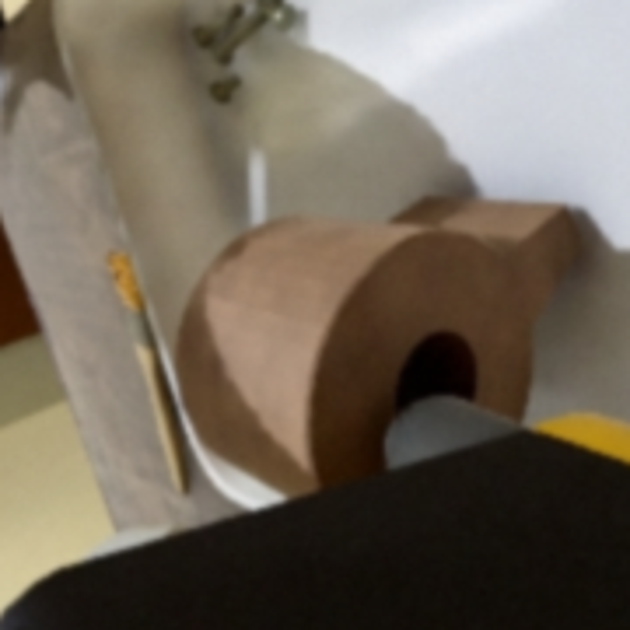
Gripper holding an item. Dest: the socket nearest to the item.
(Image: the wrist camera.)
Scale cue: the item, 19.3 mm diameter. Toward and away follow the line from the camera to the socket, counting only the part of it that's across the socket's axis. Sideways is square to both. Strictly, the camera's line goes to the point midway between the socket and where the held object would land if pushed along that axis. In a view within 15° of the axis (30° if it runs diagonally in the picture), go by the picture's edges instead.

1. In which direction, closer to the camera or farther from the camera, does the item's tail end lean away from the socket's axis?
closer
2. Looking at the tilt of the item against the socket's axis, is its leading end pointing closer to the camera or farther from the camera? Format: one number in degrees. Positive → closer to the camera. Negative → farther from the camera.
-12
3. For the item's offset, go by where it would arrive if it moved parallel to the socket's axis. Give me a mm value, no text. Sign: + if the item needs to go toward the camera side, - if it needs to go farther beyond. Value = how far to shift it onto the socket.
-3
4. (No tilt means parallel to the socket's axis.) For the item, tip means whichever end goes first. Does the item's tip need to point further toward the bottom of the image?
Yes
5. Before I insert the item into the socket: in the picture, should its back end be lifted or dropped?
Lifted
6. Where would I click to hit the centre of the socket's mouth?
[438, 388]
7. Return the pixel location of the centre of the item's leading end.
[415, 435]
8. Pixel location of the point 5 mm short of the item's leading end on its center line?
[431, 446]
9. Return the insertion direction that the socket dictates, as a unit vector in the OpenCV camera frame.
[-0.71, -0.10, 0.70]
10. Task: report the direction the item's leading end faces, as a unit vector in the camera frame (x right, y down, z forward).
[-0.52, -0.12, 0.84]
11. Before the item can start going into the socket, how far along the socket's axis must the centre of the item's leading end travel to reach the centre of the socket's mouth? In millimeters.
1 mm
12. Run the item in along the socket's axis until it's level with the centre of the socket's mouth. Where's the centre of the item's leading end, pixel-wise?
[410, 433]
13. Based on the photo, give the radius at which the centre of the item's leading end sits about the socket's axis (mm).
9 mm
